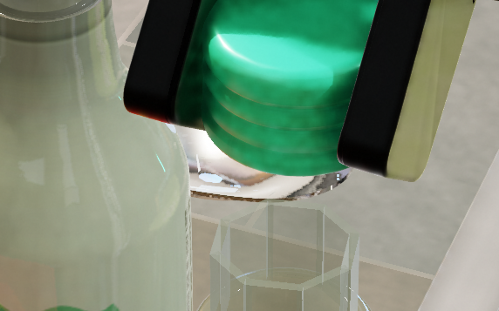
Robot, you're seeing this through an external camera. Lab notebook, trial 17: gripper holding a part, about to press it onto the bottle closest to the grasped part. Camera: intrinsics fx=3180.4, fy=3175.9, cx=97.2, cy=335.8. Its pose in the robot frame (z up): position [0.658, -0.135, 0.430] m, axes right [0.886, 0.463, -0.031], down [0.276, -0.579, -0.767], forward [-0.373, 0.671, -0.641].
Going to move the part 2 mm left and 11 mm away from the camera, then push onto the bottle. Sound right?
Not yet. That move goes the wrong way. Tilt the part's upper end 2° away from the camera, pivoting on its lower end. Shift the part 2 mm left and 11 mm toward the camera. Then guide it straight on.
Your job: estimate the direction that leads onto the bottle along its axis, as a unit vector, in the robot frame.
[0.00, 0.00, -1.00]
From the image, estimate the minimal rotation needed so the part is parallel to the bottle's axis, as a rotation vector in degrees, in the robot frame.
[-2, -1, 0]
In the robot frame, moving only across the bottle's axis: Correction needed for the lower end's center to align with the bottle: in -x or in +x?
+x
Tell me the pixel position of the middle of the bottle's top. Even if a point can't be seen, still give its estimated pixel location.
[284, 243]
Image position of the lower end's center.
[297, 119]
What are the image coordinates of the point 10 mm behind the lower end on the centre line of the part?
[299, 60]
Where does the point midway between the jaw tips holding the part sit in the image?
[279, 141]
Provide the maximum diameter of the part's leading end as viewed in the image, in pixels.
192
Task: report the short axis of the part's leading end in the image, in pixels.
119
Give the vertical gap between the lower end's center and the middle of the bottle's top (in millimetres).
13
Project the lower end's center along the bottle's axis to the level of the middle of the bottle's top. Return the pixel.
[296, 196]
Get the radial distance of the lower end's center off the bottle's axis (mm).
11
